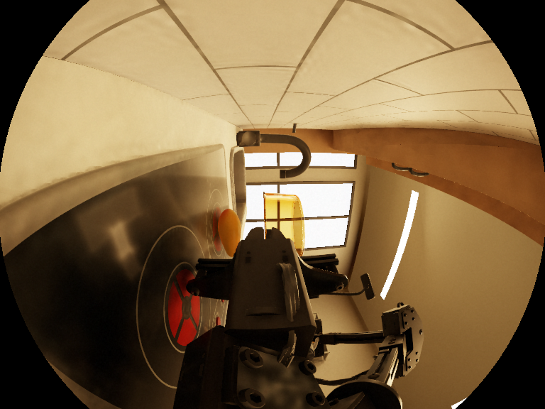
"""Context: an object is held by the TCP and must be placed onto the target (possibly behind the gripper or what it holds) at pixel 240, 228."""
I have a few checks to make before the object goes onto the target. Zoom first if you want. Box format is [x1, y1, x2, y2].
[220, 170, 340, 290]
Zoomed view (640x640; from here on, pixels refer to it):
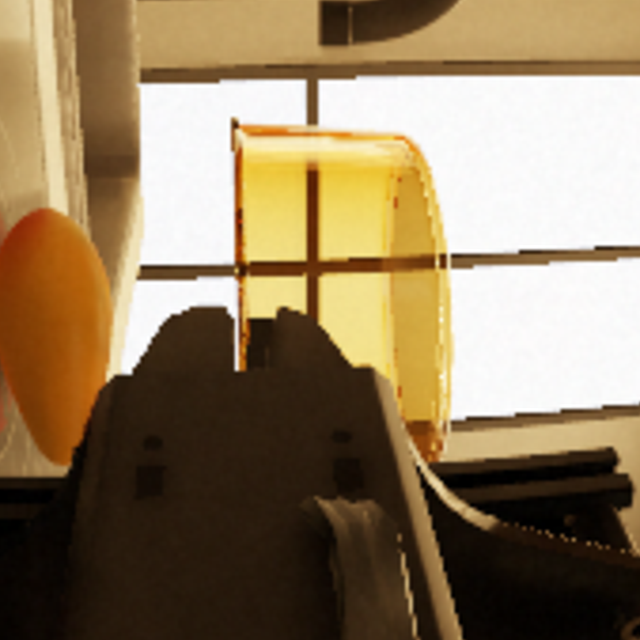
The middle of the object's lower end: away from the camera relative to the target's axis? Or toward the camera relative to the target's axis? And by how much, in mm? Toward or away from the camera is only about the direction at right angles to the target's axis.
Can't tell exactly from this view: probably between 8 mm toward and 19 mm away. A closer look or another angle would help.
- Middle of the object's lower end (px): (237, 320)
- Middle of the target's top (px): (110, 315)
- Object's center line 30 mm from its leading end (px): (378, 314)
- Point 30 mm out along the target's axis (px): (253, 311)
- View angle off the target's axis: 82.9 degrees
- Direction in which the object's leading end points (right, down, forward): [-1.00, 0.03, -0.05]
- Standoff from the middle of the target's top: 26 mm
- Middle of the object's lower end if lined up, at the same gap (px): (236, 312)
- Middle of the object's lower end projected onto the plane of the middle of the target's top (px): (111, 324)
